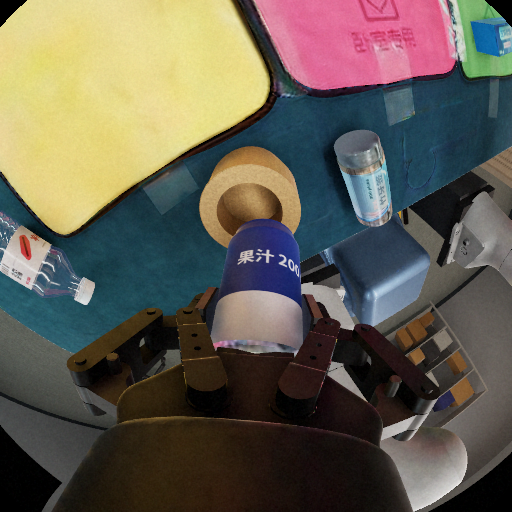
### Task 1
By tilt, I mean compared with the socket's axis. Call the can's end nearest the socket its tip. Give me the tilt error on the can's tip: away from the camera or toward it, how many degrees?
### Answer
Toward the camera, 9°
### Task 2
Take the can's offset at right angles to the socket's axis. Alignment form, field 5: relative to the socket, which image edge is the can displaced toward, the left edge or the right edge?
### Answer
Right edge
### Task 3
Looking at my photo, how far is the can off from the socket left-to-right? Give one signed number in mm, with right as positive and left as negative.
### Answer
+15.0 mm
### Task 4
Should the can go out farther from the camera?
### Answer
No
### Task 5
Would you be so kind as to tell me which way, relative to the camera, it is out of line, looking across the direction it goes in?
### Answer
Away from the camera
